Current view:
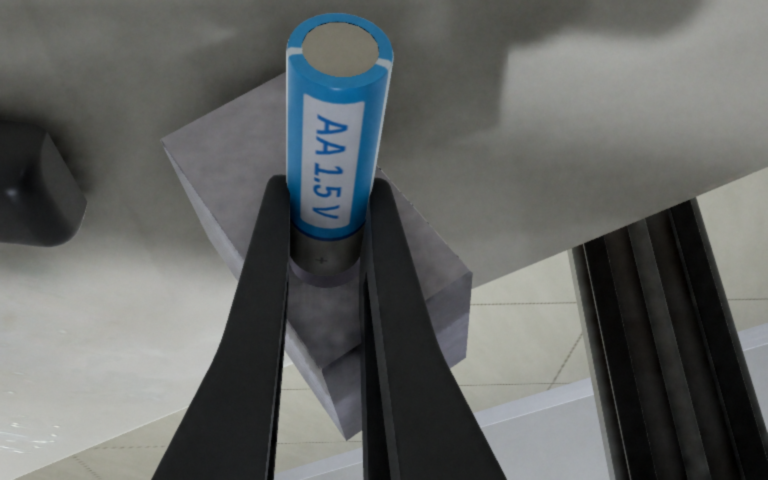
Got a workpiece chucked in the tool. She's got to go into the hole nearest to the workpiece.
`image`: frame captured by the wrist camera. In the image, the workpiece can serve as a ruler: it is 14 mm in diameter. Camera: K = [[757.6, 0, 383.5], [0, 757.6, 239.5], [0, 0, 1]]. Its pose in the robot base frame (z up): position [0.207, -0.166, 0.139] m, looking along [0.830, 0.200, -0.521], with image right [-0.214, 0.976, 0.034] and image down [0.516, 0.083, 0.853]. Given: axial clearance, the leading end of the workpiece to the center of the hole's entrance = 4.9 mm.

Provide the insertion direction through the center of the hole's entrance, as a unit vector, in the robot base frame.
[0.96, 0.27, 0.00]
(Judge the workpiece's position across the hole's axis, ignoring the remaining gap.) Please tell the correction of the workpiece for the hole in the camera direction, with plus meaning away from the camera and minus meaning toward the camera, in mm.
+1.9 mm
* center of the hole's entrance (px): [329, 251]
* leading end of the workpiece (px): [324, 247]
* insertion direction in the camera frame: [0.06, 0.52, 0.85]
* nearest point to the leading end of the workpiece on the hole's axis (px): [325, 238]
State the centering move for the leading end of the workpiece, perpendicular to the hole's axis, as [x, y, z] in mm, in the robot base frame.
[-0.1, 0.2, -2.0]
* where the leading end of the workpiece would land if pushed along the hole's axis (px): [327, 260]
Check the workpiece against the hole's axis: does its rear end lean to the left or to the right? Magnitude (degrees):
10° right
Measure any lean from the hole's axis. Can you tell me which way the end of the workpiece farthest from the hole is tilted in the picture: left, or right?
Right
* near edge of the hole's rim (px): [337, 286]
